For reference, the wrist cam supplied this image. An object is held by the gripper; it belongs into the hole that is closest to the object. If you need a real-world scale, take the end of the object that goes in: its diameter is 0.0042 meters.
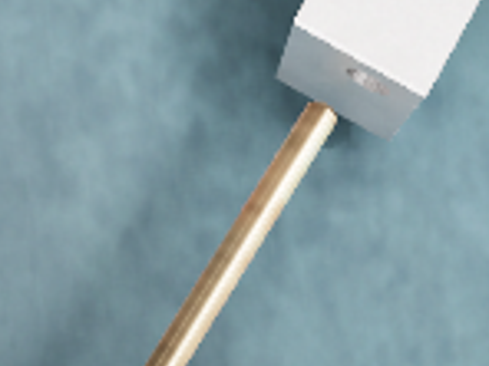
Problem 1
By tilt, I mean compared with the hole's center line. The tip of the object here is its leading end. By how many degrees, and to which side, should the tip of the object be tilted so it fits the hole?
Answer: 2° to the left
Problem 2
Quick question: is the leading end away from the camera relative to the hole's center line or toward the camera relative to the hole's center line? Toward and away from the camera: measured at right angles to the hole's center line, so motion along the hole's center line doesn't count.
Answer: away
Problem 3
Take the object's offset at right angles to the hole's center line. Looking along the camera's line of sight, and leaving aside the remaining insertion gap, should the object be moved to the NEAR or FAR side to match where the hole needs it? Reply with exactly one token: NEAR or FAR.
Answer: NEAR
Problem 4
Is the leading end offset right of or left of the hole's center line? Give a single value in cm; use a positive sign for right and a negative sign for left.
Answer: -0.31
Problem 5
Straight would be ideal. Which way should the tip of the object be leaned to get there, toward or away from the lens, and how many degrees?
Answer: Toward the lens, 5°
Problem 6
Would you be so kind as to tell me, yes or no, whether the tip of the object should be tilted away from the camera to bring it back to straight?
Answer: No
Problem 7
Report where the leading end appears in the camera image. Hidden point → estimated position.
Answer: (326, 105)
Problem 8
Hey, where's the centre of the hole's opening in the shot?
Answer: (368, 81)
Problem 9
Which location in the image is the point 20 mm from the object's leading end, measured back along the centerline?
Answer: (246, 234)
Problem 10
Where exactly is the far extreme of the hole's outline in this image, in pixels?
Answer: (364, 87)
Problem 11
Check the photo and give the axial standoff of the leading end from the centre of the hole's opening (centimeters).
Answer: 0.41
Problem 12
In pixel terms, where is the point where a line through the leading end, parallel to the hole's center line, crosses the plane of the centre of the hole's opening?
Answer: (342, 78)
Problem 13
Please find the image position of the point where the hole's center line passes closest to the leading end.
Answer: (352, 109)
